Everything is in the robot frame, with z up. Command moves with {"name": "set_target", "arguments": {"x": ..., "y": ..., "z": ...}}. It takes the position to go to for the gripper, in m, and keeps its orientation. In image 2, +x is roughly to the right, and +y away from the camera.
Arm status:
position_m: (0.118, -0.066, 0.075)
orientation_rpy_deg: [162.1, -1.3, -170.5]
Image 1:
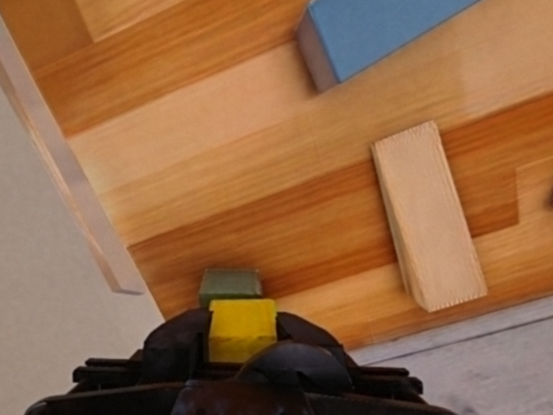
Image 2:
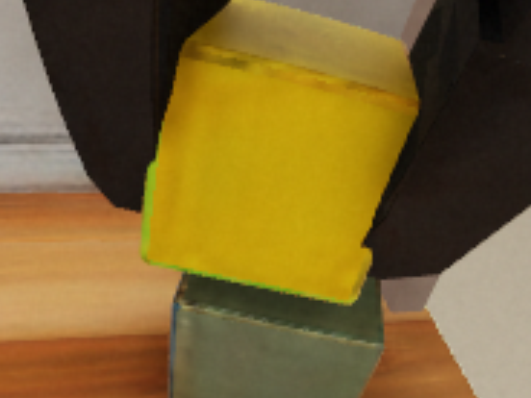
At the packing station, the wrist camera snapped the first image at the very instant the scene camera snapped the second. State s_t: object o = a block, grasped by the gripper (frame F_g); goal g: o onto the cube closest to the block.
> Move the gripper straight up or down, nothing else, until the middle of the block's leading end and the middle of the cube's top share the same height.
{"name": "set_target", "arguments": {"x": 0.118, "y": -0.066, "z": 0.070}}
